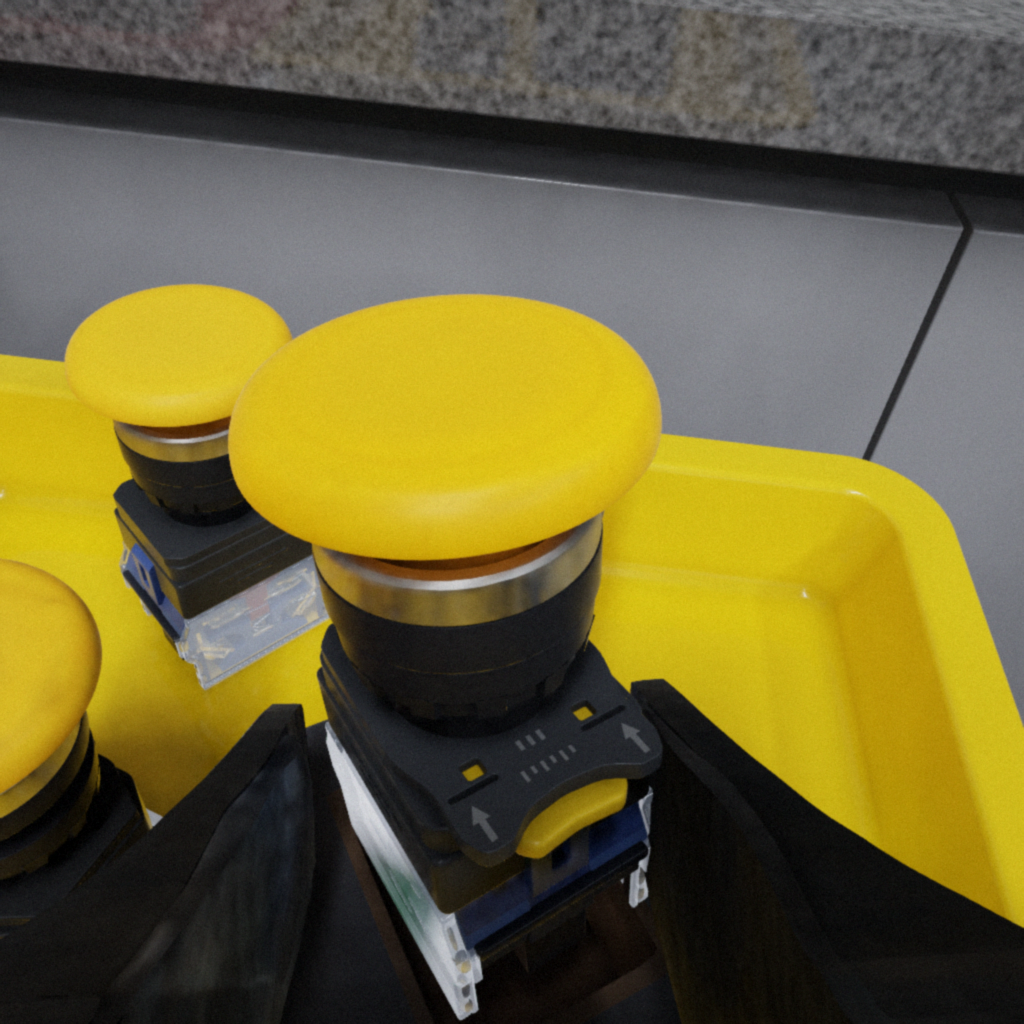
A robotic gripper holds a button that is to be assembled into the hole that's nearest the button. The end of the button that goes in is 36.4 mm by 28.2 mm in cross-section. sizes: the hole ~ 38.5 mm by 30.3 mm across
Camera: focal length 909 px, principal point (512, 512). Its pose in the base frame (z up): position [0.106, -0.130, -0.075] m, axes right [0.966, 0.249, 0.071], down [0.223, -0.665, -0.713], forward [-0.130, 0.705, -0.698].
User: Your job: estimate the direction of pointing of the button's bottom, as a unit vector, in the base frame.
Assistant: [0.14, -0.08, -0.99]
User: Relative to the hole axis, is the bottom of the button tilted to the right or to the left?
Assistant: Right
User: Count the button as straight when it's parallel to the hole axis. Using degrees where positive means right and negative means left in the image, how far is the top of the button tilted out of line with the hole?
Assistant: -7°
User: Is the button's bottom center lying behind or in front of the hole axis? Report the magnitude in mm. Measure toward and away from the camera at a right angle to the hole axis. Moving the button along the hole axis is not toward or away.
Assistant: 0 mm
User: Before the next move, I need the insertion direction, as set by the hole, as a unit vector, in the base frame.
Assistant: [0.00, 0.00, -1.00]
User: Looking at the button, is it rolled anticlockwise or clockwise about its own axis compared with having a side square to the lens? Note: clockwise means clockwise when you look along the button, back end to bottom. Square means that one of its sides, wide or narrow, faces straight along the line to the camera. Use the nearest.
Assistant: Anticlockwise
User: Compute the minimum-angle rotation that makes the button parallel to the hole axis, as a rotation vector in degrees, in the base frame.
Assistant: [5, 8, 0]
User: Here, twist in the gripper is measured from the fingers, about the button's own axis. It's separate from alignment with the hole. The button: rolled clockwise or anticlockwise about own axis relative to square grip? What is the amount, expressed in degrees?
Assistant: Anticlockwise, 28°
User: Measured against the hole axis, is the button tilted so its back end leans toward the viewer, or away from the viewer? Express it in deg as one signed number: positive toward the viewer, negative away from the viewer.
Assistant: -6
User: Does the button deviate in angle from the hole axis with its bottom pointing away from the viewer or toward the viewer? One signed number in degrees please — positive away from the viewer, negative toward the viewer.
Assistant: -6
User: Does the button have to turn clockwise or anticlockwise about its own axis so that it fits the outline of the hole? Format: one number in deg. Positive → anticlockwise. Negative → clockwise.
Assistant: -4
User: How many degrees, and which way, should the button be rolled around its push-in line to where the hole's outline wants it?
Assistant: 4° clockwise.
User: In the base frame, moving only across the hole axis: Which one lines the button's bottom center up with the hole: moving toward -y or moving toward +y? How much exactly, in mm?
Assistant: 0 mm
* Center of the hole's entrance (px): (494, 874)
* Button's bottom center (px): (493, 860)
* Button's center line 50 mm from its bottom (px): (463, 586)
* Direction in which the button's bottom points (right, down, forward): [0.05, 0.79, 0.61]
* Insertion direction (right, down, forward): [-0.07, 0.71, 0.70]
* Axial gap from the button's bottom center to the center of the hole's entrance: 5 mm
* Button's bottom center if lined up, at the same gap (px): (496, 859)
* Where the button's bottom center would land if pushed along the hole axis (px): (491, 875)
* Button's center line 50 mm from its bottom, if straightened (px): (522, 629)
